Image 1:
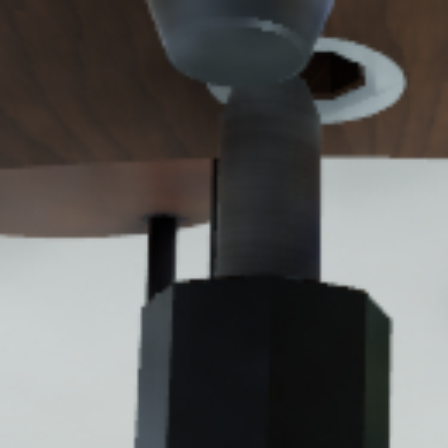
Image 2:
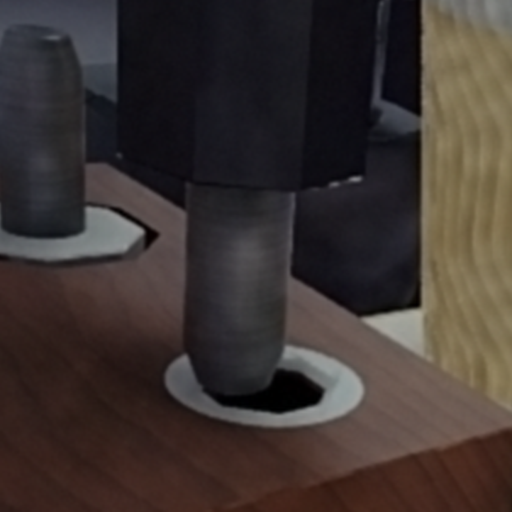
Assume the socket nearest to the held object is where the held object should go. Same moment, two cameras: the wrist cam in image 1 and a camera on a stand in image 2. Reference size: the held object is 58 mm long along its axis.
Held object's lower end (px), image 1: [270, 84]
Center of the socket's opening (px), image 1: [305, 83]
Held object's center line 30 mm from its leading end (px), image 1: [265, 370]
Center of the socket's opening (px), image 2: [265, 382]
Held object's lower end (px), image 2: [233, 381]
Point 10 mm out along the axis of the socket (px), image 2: [271, 294]
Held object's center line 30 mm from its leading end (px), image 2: [245, 92]
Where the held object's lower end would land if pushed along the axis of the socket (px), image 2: [232, 385]
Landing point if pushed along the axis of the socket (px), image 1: [270, 80]
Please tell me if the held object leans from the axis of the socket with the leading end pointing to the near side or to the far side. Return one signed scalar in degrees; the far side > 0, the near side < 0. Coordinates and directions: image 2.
0
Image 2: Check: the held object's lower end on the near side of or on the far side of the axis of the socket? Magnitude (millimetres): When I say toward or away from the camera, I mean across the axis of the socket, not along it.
Near side, 1 mm
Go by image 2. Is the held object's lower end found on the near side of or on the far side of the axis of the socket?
Near side
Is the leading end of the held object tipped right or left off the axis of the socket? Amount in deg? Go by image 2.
0°
